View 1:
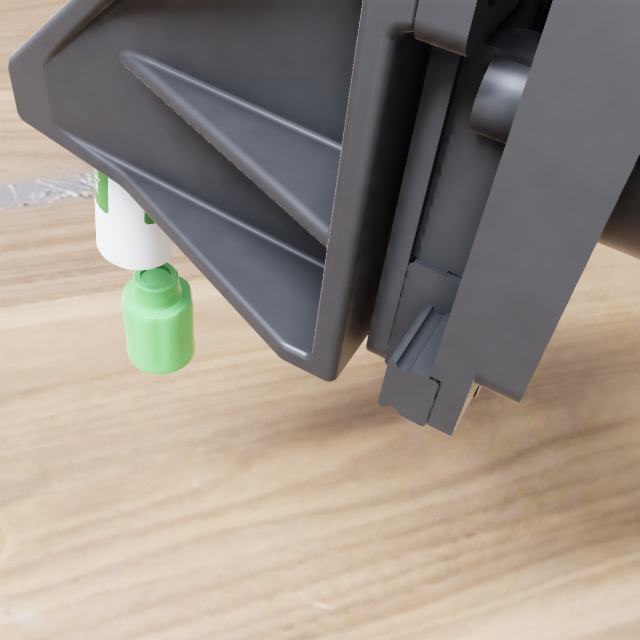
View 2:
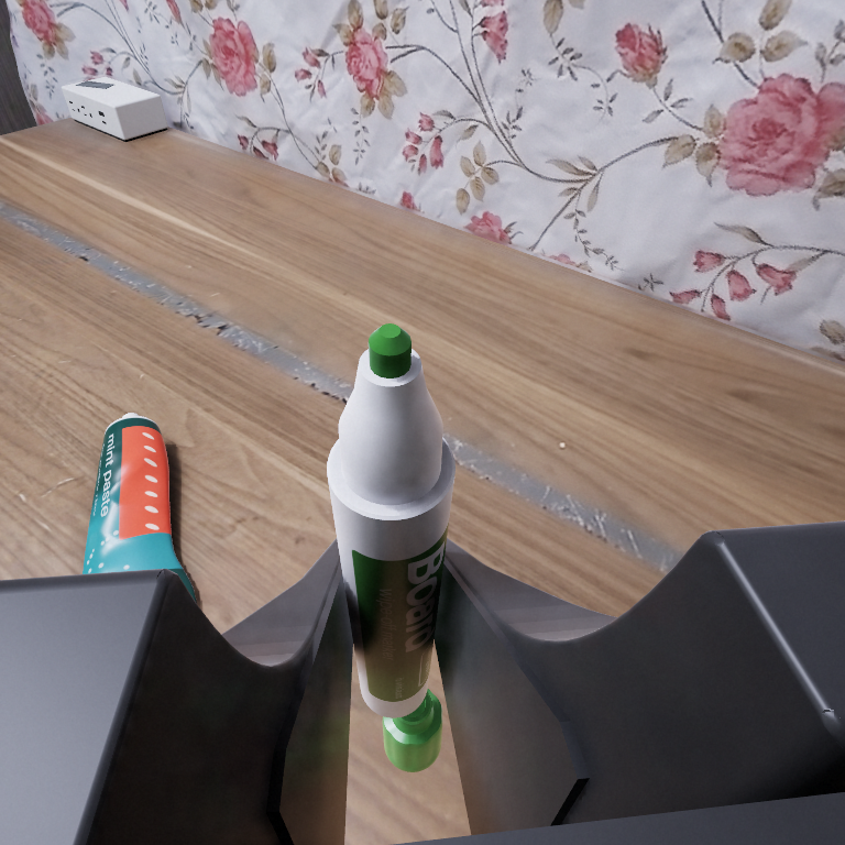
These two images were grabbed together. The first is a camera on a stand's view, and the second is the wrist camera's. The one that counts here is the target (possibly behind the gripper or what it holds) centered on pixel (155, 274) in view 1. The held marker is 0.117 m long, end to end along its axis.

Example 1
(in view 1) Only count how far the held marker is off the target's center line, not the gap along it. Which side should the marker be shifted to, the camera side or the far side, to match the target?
The far side, 3.4 mm.
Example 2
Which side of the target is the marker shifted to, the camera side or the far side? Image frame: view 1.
The camera side, 3.4 mm.
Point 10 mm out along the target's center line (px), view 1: (152, 243)
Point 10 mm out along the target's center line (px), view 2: (412, 687)
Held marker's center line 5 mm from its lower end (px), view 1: (138, 226)
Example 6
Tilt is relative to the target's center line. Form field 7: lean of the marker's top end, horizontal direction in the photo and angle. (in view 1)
Right, 5°
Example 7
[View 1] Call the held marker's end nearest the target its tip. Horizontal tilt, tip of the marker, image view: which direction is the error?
Left
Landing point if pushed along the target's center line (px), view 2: (395, 704)
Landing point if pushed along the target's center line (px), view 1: (142, 286)
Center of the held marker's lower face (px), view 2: (394, 682)
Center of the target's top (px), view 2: (412, 703)
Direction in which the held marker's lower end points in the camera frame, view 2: [-0.03, 0.65, 0.76]
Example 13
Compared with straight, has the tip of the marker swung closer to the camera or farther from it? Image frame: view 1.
farther
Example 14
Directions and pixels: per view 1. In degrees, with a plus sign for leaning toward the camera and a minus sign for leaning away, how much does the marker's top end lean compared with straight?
+4°
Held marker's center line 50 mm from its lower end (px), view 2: (393, 597)
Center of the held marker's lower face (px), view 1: (137, 242)
